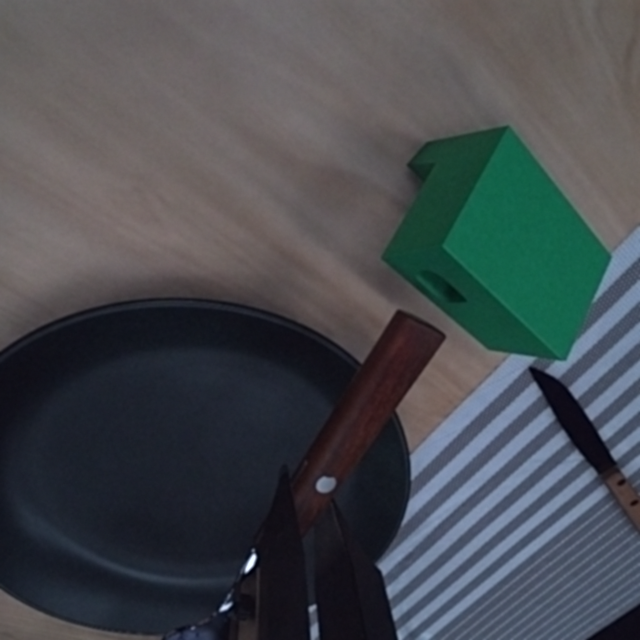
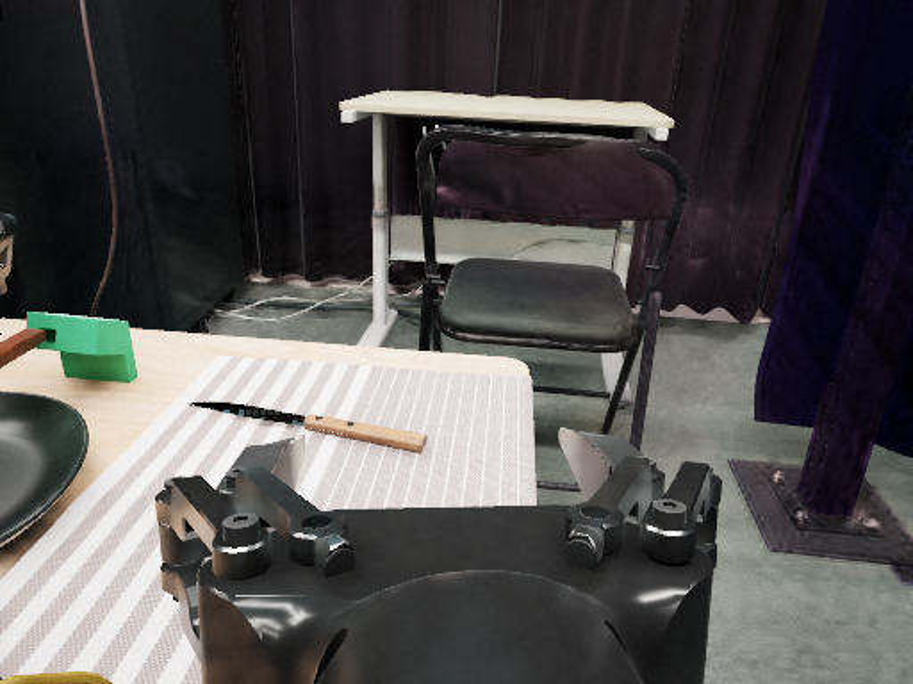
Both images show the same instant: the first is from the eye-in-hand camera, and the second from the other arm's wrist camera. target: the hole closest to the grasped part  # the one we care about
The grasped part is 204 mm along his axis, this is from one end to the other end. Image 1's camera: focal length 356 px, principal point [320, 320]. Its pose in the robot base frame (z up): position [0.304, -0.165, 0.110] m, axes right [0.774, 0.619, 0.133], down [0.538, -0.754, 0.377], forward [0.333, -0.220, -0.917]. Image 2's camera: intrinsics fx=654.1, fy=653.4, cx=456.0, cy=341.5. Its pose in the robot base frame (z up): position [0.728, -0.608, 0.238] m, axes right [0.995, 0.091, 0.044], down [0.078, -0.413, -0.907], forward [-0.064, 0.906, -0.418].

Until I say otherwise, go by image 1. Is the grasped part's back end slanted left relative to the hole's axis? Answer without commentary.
yes
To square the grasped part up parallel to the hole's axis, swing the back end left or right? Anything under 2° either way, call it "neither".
right
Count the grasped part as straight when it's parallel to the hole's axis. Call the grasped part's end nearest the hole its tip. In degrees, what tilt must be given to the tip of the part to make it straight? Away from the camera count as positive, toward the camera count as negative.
+20°
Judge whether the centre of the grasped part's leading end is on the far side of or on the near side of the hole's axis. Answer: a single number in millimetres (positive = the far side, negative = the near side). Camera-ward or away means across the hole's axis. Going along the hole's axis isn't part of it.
-0.5
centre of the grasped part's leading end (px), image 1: [422, 319]
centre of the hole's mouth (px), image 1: [438, 287]
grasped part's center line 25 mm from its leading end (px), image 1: [378, 384]
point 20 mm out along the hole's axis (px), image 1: [409, 341]
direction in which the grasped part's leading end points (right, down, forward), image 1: [0.51, -0.84, -0.18]
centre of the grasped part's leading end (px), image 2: [34, 334]
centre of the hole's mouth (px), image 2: [45, 335]
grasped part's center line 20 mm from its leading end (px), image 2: [19, 343]
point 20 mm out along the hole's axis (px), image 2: [27, 335]
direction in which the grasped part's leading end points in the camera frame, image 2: [-0.03, -0.34, 0.94]
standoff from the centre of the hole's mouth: 12.0 mm
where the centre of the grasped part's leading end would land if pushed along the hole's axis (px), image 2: [45, 334]
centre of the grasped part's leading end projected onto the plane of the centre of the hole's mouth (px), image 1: [439, 286]
